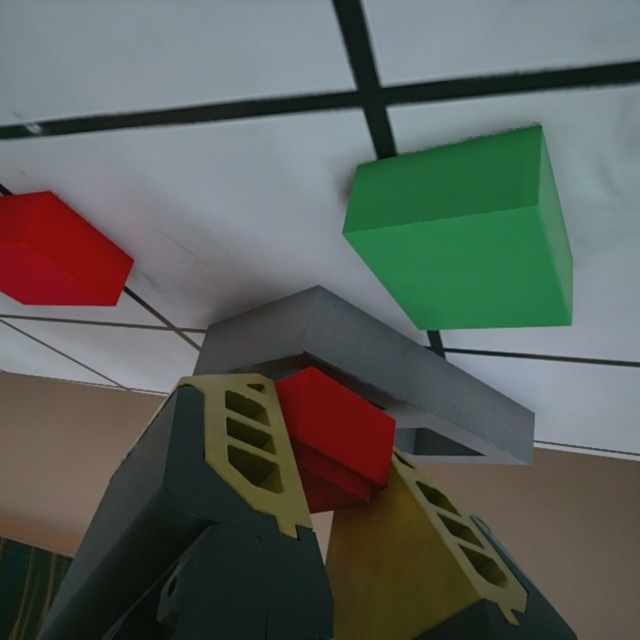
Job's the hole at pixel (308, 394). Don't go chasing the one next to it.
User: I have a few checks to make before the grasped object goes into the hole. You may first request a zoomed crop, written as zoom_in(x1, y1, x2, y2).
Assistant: zoom_in(210, 200, 560, 550)
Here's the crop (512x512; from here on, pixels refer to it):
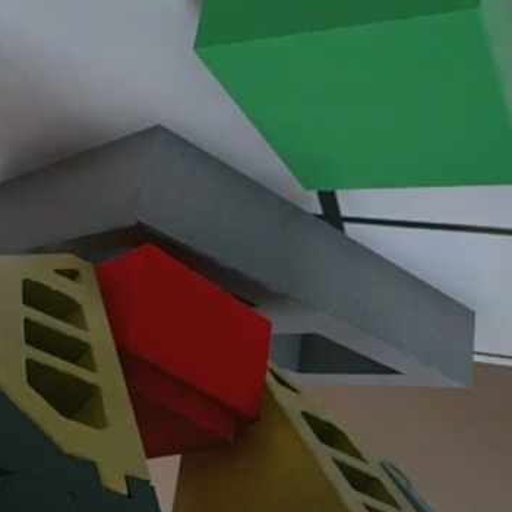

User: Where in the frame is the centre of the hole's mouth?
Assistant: [144, 285]

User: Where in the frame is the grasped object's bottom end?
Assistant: [157, 305]

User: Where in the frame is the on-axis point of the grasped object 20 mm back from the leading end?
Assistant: [135, 405]

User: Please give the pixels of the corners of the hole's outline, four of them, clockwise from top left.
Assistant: [34, 264], [132, 246], [260, 306], [154, 314]

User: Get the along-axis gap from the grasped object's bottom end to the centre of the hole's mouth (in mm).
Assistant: 9.3 mm

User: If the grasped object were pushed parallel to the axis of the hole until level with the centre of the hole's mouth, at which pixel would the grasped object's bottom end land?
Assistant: [166, 259]

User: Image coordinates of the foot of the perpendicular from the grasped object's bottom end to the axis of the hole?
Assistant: [135, 325]

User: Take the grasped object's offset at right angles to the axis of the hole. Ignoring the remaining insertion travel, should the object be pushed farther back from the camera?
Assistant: Yes.

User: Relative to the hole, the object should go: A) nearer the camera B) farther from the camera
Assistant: B

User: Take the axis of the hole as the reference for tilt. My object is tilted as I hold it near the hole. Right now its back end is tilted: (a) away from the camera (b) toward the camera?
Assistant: b

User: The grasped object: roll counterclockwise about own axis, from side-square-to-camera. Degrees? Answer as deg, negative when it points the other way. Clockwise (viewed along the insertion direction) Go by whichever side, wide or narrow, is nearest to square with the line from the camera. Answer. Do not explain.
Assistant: -35.8

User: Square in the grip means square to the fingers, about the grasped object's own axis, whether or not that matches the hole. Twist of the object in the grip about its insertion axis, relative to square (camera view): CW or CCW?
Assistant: CW

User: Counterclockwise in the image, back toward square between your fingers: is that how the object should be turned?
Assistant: Yes
